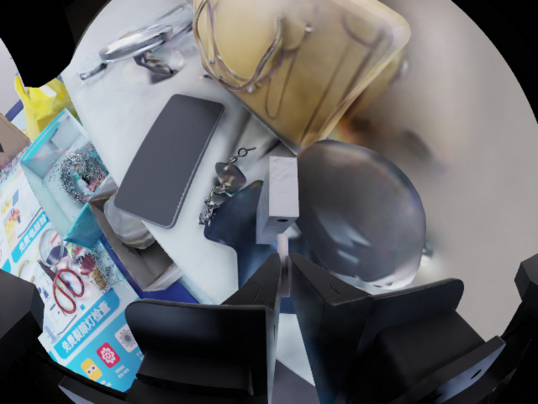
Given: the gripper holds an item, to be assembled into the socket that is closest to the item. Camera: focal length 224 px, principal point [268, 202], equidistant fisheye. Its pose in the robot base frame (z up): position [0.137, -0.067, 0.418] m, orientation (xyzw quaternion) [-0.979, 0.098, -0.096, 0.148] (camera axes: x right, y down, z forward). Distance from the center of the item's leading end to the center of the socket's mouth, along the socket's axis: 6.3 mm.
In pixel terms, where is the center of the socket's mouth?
[282, 220]
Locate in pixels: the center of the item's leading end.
[282, 234]
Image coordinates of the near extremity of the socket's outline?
[282, 219]
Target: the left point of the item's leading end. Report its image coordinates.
[277, 234]
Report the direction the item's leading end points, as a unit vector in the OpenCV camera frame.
[-0.01, -0.92, 0.40]
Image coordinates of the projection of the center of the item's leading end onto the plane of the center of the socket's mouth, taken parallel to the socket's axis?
[282, 222]
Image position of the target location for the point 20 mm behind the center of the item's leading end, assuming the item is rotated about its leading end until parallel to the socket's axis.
[282, 272]
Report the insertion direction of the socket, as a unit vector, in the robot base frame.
[0.23, 0.97, 0.00]
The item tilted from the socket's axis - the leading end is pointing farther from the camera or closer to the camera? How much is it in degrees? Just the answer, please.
5 deg farther
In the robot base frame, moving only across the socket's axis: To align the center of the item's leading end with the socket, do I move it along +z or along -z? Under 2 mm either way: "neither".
+z
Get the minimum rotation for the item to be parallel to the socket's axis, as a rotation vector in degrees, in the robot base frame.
[5, -1, -1]
